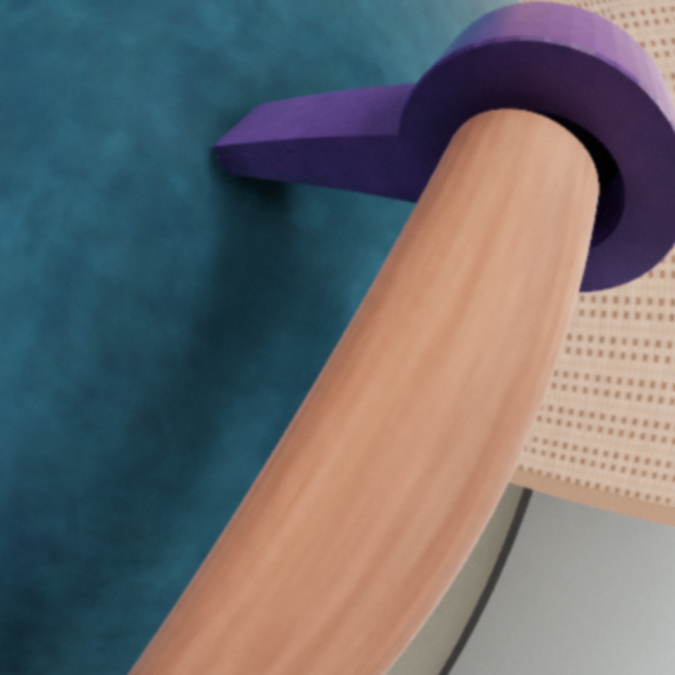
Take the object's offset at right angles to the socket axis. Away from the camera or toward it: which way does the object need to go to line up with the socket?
away
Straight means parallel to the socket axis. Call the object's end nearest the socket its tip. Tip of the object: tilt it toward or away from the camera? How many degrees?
Away, 6°
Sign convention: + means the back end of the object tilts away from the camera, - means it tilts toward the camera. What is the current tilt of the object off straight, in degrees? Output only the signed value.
+6
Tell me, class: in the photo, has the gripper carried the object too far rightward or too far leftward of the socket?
It has carried it too far leftward.
